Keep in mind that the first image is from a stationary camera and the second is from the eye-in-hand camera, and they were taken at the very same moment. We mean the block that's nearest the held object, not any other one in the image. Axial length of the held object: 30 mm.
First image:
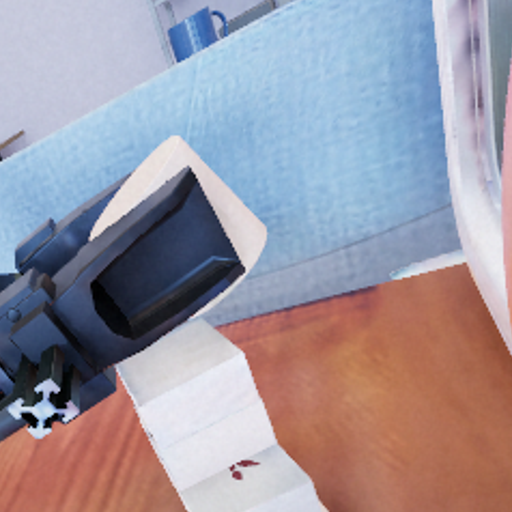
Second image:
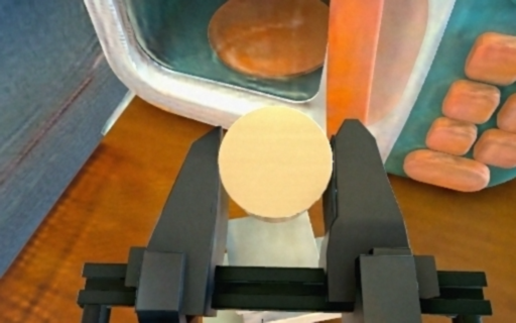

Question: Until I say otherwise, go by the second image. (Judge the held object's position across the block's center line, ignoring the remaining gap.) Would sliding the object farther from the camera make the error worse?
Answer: Yes

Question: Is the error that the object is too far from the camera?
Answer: Yes

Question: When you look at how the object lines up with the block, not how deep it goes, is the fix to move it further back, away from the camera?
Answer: No

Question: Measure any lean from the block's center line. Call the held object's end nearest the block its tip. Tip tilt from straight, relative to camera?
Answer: 23° away from the camera.

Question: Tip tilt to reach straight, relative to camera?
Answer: 23° toward the camera.
